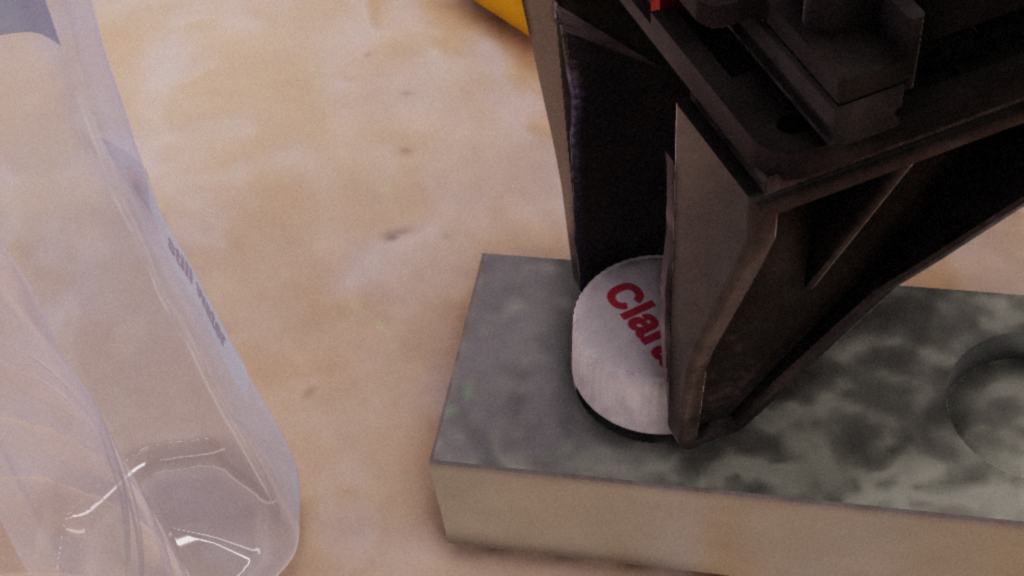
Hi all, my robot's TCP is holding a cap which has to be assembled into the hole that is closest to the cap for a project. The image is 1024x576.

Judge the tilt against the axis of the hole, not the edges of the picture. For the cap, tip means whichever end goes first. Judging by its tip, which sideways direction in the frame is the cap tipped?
Left
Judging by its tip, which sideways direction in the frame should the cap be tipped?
Right
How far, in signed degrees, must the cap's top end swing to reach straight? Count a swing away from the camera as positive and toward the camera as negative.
-2°
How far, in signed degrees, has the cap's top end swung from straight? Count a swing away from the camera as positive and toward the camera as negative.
+2°
